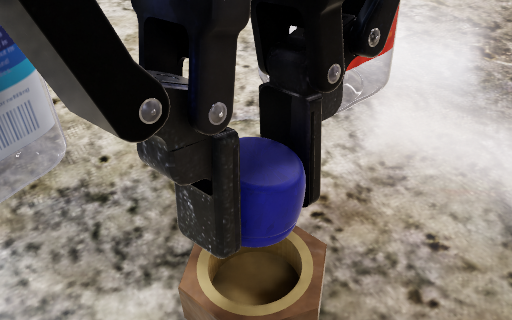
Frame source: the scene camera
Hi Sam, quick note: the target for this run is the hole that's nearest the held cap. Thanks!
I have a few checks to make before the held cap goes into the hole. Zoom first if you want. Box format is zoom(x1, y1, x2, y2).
zoom(150, 70, 400, 320)
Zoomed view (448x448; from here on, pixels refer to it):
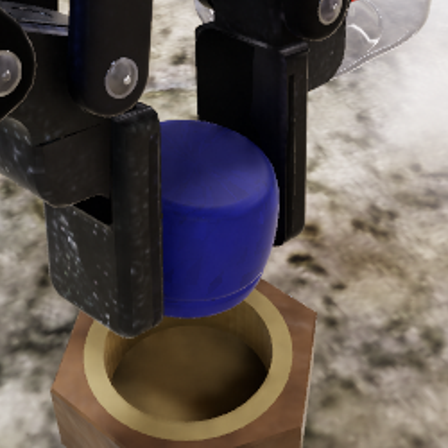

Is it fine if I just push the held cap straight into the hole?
No. Swing the held cap's top 10 deg left and 4 deg closer to the camera, pivoting on its leading end. Move the held cap 1 mm right and 1 mm closer to the camera. Then guide it straight in.

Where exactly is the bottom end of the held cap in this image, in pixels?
(176, 260)

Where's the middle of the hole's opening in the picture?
(187, 348)

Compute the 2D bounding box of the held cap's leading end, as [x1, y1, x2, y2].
[92, 205, 259, 323]

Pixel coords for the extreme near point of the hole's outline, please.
(192, 422)

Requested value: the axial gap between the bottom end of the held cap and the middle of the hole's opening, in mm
24 mm

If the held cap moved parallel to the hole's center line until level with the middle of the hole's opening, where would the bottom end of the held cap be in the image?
(181, 343)
